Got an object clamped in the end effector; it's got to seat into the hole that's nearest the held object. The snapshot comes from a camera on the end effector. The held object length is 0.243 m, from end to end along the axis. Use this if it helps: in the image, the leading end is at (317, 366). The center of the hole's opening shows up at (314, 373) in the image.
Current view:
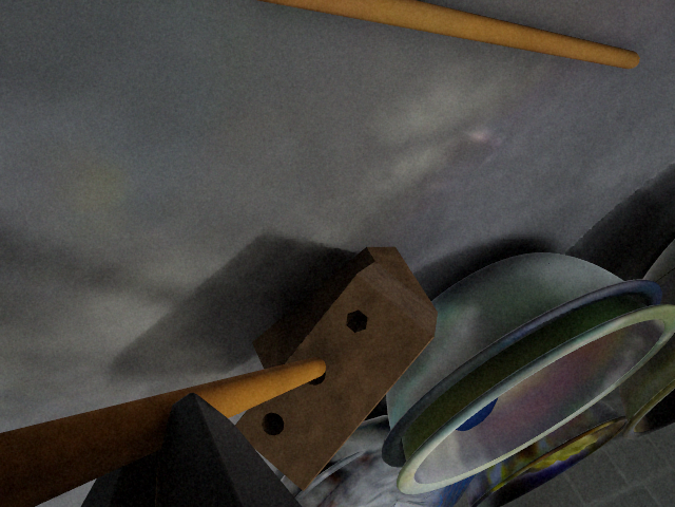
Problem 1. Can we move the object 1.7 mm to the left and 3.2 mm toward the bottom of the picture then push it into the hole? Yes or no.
No. Swing the object's tail end 10 degrees toward the bottom of the picture, pivoting on its leading end. Then make that move, and push it straight in.
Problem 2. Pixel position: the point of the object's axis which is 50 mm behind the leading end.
(280, 379)
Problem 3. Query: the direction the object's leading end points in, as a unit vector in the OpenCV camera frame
[0.16, 0.11, 0.98]
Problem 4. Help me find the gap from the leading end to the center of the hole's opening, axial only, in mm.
3.2 mm
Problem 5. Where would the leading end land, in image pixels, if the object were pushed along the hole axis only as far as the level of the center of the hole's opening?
(319, 364)
